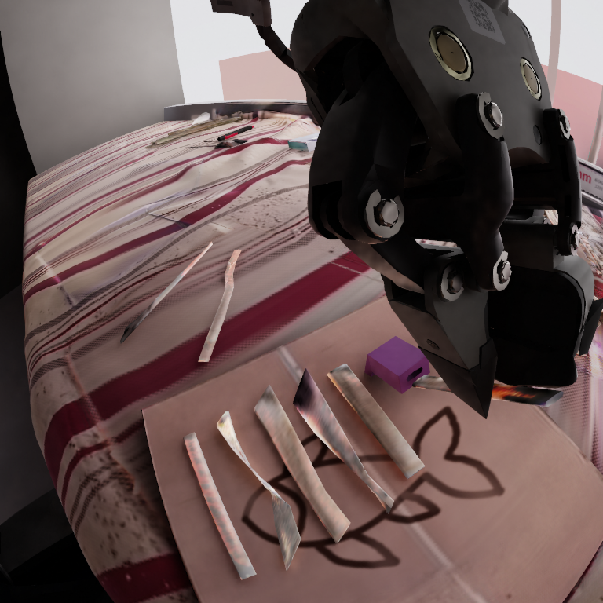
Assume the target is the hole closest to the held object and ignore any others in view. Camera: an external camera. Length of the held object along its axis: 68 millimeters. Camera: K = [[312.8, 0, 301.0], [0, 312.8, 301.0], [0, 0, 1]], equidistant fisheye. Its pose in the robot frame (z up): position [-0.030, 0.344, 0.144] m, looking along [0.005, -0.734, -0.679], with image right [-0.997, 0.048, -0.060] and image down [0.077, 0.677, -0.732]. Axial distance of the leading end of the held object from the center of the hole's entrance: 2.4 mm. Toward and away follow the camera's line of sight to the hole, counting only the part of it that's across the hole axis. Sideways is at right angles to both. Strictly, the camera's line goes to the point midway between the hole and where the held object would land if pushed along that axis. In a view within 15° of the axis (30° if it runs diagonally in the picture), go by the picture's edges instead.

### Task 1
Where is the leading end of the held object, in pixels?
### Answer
(418, 380)
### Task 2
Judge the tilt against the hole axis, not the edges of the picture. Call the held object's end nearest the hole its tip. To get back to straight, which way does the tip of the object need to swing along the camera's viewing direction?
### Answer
Toward the camera
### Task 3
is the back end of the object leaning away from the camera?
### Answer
no
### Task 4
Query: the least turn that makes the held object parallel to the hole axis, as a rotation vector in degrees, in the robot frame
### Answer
[-21, -10, 0]
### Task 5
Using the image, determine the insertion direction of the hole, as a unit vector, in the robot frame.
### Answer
[0.39, -0.84, -0.37]
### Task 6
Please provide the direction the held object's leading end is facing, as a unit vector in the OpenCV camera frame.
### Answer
[-0.29, 0.11, 0.95]
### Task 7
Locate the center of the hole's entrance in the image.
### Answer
(414, 374)
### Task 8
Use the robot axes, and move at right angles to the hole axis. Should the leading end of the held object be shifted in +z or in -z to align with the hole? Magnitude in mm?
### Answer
+z, 2 mm
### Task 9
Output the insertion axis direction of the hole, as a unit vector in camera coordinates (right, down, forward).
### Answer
[-0.41, -0.27, 0.87]
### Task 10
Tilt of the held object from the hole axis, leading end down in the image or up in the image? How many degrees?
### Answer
down, 14°
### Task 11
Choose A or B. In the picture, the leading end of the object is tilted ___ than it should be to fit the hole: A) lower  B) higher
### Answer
A
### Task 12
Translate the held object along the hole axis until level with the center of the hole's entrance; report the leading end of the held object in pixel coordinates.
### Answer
(415, 378)
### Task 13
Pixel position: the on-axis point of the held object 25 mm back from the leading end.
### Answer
(457, 387)
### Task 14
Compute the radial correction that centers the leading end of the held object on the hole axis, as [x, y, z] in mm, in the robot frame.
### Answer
[0.6, -0.8, 2.5]
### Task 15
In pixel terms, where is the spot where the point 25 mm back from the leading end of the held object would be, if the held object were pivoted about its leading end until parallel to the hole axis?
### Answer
(459, 408)
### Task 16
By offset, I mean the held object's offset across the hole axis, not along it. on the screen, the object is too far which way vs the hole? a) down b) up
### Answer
a
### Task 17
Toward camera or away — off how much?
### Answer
2 mm away from the camera.
